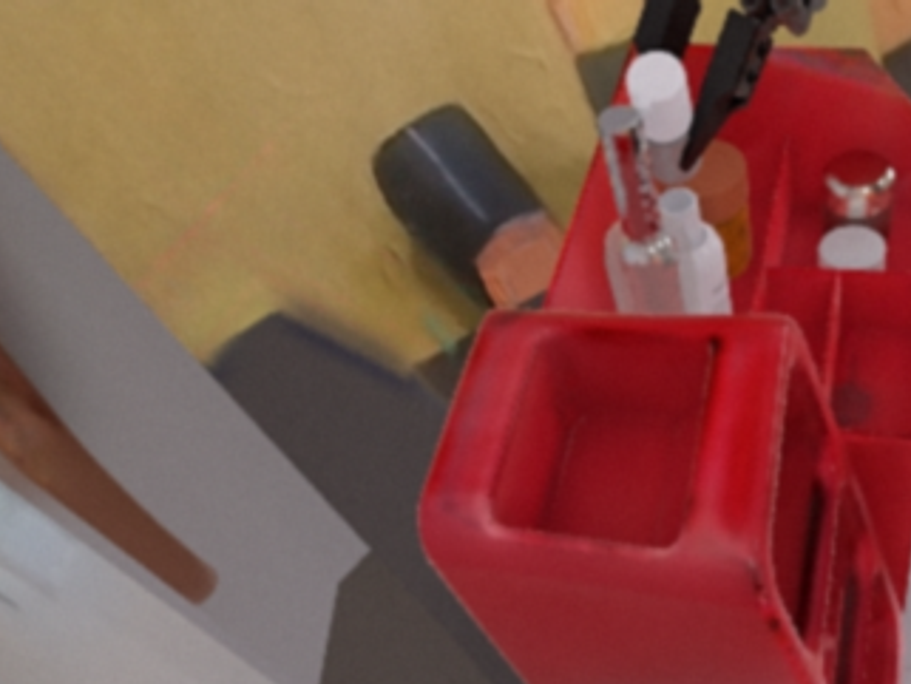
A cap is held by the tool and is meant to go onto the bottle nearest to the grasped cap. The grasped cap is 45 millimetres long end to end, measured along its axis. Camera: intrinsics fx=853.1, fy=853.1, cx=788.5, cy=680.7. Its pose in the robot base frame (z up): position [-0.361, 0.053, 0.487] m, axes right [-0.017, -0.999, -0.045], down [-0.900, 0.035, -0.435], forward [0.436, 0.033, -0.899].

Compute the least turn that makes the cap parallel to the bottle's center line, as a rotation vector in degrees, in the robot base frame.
[0, 17, 0]
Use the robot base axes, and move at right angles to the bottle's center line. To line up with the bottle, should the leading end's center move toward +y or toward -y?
+y
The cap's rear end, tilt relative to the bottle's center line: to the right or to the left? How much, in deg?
3° left
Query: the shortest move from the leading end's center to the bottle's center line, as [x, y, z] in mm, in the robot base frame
[2.9, 2.7, 0.0]
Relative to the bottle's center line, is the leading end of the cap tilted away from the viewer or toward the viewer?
Away
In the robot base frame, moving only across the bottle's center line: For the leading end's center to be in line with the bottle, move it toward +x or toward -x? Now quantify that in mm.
2.9 mm +x
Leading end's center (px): (674, 161)
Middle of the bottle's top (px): (676, 201)
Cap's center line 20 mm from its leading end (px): (666, 125)
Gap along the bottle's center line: 21.2 mm
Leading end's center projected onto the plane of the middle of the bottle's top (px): (681, 205)
